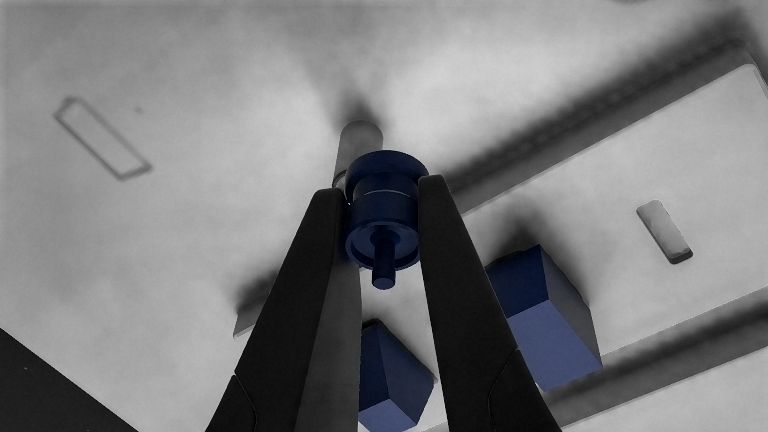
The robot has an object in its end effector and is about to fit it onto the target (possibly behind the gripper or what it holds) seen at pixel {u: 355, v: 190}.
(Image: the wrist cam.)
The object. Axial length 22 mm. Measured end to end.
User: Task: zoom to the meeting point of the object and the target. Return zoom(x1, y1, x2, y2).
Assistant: zoom(220, 90, 490, 360)
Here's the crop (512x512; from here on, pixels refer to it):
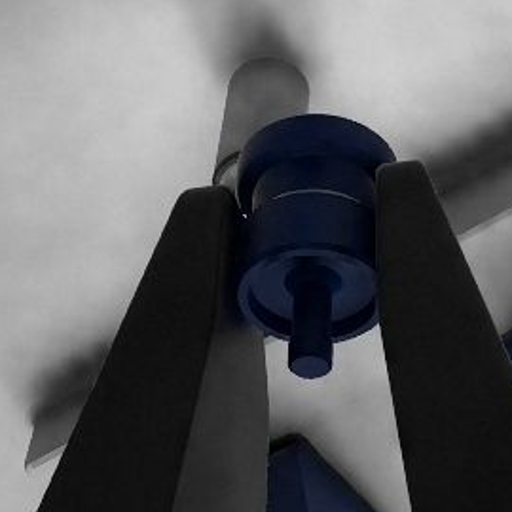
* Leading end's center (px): (317, 168)
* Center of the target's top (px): (256, 189)
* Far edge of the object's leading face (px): (310, 223)
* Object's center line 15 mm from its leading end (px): (312, 297)
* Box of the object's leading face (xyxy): [237, 109, 398, 223]
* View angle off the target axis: 35.3°
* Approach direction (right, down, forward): [0.05, -0.60, 0.80]
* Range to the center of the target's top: 14.5 cm
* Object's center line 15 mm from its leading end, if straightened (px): (310, 271)
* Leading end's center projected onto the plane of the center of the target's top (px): (318, 156)

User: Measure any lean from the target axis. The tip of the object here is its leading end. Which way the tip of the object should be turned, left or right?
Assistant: It should be turned to the right.

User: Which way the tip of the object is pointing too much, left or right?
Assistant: It points too much to the left.

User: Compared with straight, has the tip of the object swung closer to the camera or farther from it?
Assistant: closer

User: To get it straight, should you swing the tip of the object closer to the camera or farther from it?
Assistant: farther

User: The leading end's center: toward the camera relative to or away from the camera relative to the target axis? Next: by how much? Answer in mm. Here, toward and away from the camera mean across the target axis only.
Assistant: 4.4 mm toward
